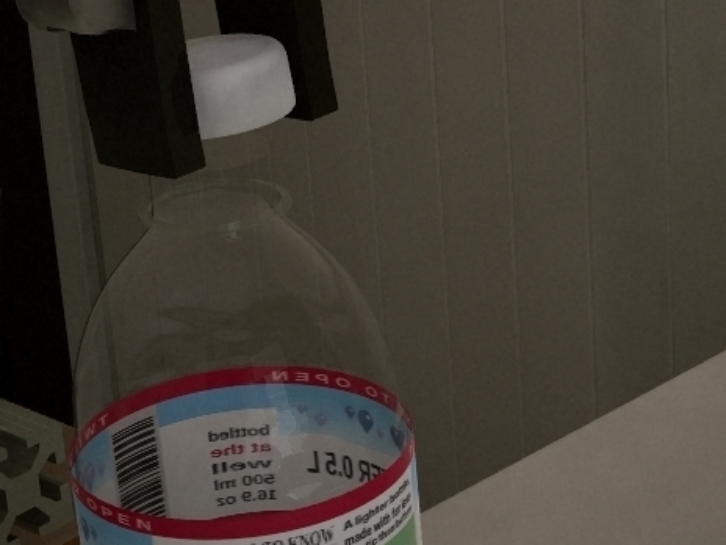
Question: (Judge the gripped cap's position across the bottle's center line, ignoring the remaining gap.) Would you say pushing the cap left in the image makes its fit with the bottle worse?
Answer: No
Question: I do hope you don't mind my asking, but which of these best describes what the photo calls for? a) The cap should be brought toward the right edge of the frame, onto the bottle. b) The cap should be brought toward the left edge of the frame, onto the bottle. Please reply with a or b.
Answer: b
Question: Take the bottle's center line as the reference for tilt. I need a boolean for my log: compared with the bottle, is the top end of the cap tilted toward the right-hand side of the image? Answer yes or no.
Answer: no
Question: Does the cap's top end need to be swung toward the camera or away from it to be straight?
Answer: The top end needs to be swung toward the camera.
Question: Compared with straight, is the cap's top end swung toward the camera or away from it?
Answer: The top end is swung away from the camera.
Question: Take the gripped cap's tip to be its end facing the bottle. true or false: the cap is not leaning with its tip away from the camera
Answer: true
